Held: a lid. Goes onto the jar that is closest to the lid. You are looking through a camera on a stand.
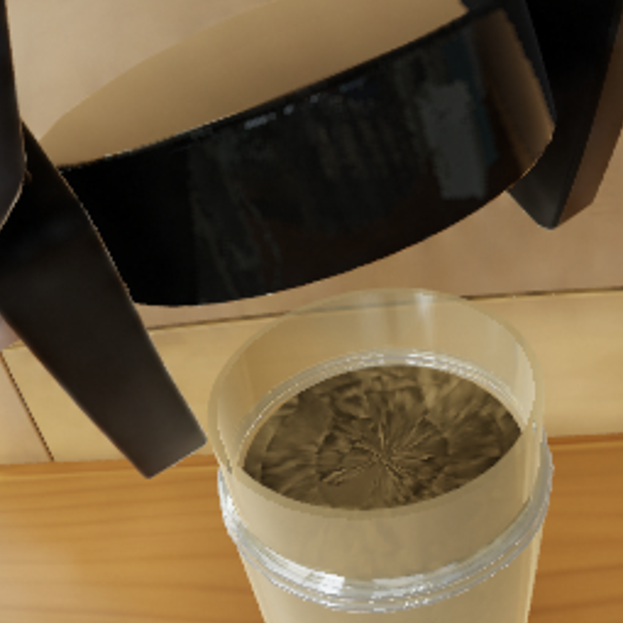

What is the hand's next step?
Swing the lid's upper end 9.2° right, pivoting on its bottom. Shift the lid 2.1 mm right and 2.1 mm away from the camera. Then slide it straight on.

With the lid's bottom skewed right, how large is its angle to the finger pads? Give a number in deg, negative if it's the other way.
0.2
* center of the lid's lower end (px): (311, 160)
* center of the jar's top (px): (373, 383)
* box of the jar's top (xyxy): [207, 286, 546, 520]
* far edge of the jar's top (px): (355, 290)
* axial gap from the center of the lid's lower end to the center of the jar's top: 29.3 mm
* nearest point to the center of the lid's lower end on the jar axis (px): (331, 148)
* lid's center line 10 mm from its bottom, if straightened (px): (286, 58)
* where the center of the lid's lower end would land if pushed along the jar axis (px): (357, 397)
